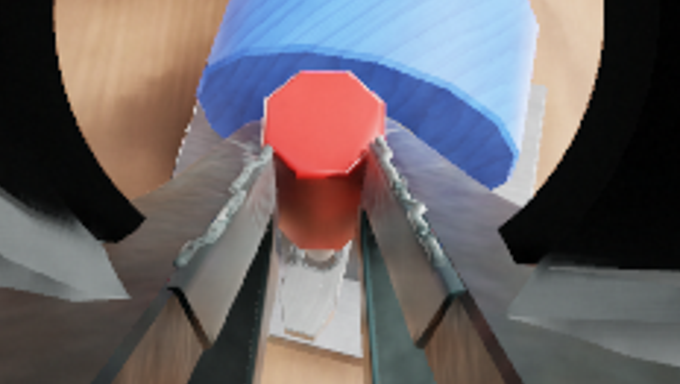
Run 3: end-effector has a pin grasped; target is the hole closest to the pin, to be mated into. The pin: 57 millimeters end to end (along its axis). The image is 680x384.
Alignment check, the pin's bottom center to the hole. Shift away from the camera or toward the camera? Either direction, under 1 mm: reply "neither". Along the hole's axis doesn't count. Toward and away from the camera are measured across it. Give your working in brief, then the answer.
Bottom at (319, 255), hole at (319, 249)
Gap along the axis ≈ 4.9 mm
Pushed straight in, it lands at (319, 262)
Its miss has a component of 13.3 px toward the camera
Scale that way ≈ 4.99 px/mm
Offset = 13.3 / 4.99 = 2.7 mm
Answer: Away
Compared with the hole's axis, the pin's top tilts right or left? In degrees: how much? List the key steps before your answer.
Bottom at (319, 255)
50 mm back along its center line: (323, 144)
If it were straight, that would be at (325, 146)
The difference has a component of 2.6 px left
At about 7.67 px/mm, that's 2.6 / 7.67 = 0.3 mm
Its top leans asin(0.3 / 50) = 0° that way
Answer: 0°
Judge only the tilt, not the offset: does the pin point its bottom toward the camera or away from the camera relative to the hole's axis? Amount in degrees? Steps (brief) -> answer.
If it were straight, the pin would be seen about 16° from end-on
It's seen about 17° from end-on
Its top leans 17 - 16 = 1° away from the camera, so its bottom points toward the camera
Answer: Toward, 1°
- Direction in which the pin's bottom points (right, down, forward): [0.00, 0.45, 0.89]
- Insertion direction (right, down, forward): [0.00, 0.44, 0.90]
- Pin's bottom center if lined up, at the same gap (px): (320, 242)
